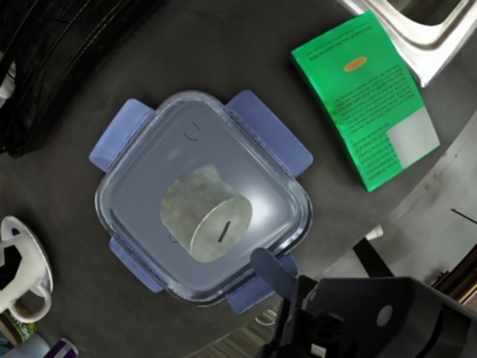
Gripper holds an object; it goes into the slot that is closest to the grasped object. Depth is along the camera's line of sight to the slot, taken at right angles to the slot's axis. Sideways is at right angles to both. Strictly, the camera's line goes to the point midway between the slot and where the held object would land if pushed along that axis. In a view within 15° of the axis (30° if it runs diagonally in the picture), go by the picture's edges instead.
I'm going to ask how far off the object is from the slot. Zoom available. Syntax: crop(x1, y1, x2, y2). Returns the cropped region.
crop(190, 180, 310, 300)
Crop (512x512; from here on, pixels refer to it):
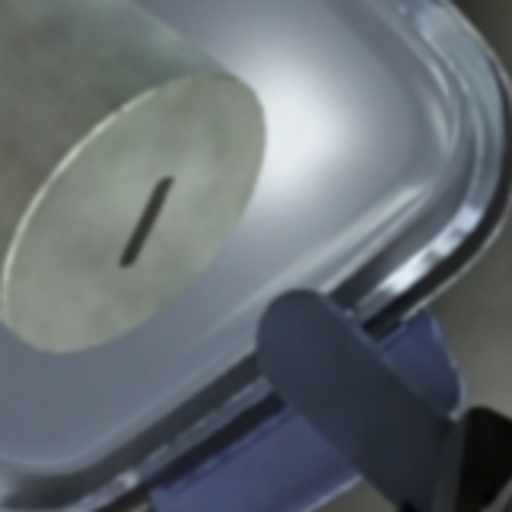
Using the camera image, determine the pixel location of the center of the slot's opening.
x=146, y=222
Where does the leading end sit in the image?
x=267, y=311
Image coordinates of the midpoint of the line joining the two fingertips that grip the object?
x=495, y=499
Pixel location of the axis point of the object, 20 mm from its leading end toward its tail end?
x=355, y=394
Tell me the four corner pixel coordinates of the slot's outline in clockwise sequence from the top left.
x=159, y=177, x=176, y=176, x=133, y=265, x=116, y=268
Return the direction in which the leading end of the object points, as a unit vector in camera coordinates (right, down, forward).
[-0.61, -0.45, 0.65]
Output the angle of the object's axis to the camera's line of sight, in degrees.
63
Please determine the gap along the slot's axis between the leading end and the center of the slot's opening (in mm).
25
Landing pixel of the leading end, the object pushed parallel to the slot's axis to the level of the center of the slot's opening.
x=160, y=218
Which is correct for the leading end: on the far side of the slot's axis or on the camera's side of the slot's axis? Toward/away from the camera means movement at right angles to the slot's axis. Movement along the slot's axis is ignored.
Far side
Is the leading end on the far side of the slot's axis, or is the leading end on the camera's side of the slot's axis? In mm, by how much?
3 mm to the far side
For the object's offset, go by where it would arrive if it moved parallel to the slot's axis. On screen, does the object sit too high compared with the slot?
Yes
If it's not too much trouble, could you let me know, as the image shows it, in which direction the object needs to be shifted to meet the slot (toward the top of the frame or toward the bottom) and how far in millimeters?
Toward the bottom of the frame, 2 mm
